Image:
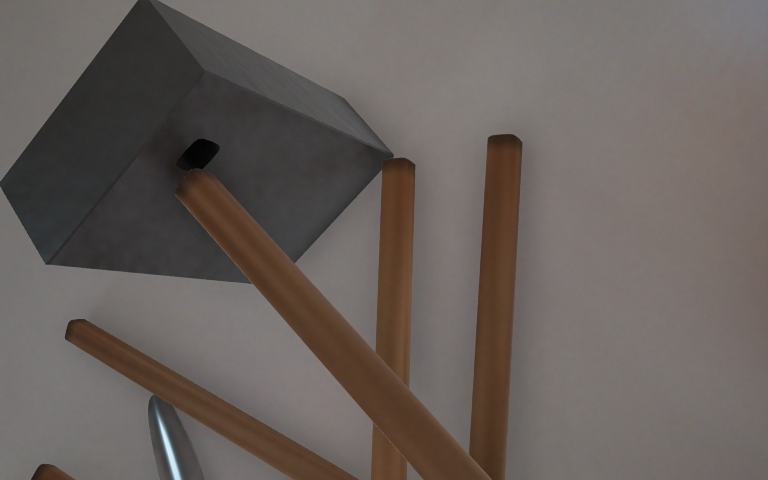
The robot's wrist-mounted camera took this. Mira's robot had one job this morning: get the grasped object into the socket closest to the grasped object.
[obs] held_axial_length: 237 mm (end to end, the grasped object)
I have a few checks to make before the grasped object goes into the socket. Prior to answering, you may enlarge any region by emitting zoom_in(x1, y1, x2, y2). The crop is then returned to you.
zoom_in(120, 110, 300, 290)
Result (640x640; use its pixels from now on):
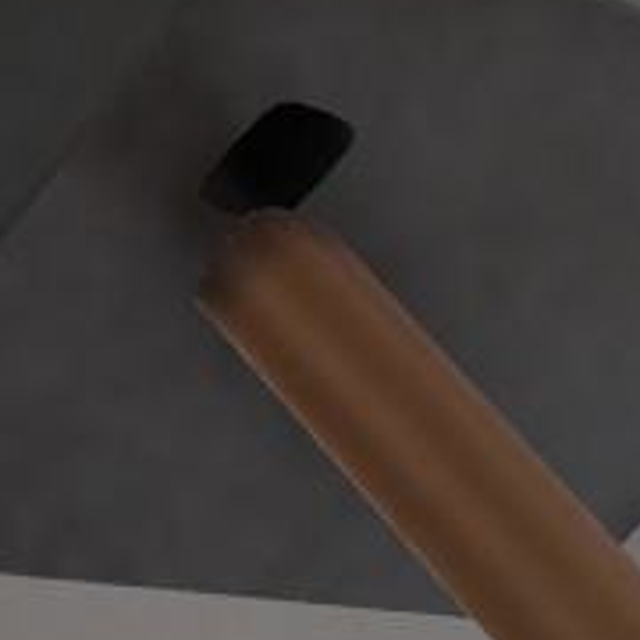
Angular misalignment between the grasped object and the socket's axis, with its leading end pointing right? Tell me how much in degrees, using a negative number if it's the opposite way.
-5
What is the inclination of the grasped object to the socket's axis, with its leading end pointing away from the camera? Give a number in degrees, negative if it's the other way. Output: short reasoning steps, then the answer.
Leading end at (255, 255)
20 mm back along its center line: (458, 482)
If it were straight, that would be at (433, 501)
The difference has a component of 0.1 px closer to the camera
At about 8.63 px/mm, that's 0.1 / 8.63 = 0.0 mm
Its rear end leans asin(0.0 / 20) = 0° that way
So: 0
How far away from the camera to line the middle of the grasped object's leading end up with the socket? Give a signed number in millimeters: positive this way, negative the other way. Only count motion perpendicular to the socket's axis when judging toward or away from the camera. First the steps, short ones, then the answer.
Leading end at (255, 255), socket at (278, 163)
Gap along the axis ≈ 2.2 mm
Pushed straight in, it lands at (237, 229)
Its miss has a component of 31.4 px farther from the camera
Scale that way ≈ 10.16 px/mm
Offset = 31.4 / 10.16 = 3.1 mm
So: -3.1
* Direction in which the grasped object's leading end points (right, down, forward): [-0.65, -0.66, 0.38]
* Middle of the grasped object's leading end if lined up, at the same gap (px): (297, 189)
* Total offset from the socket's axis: 5.2 mm
